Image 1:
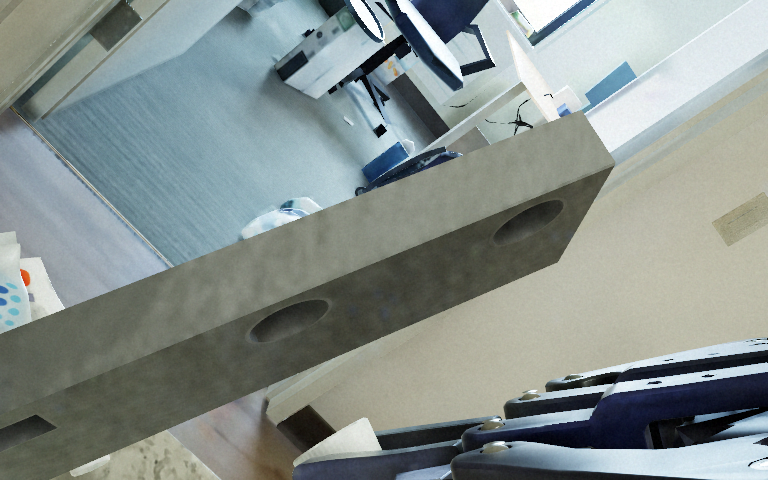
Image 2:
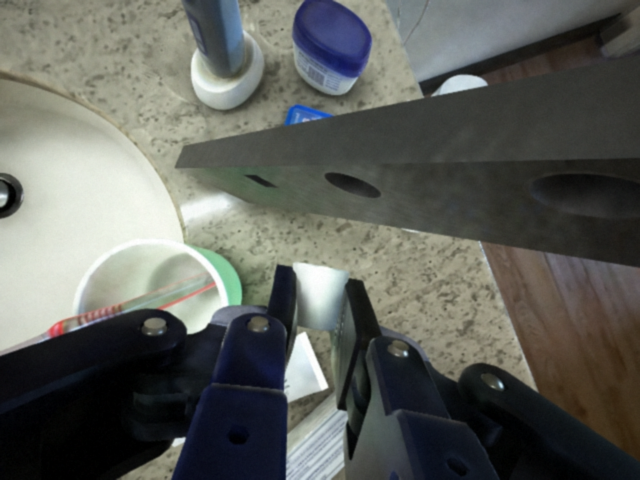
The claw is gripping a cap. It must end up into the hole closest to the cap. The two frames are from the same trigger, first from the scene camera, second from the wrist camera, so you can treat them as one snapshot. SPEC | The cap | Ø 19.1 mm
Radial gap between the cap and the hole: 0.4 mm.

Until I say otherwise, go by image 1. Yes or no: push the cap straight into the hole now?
No. Tilt the cap's back end 7° left and 8° to the near side, pivoting on its leading end. Shift the cap 2 mm right and 2 mm to the near side. Then guide it straight in.
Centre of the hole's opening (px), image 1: (289, 321)
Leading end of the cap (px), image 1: (329, 438)
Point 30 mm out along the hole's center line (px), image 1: (340, 440)
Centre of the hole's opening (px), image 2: (352, 185)
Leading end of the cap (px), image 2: (321, 267)
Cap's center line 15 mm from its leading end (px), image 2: (313, 312)
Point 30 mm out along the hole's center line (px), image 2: (320, 271)
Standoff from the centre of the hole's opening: 28 mm
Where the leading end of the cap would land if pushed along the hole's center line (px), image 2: (351, 187)
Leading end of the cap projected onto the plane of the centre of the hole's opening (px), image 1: (282, 327)
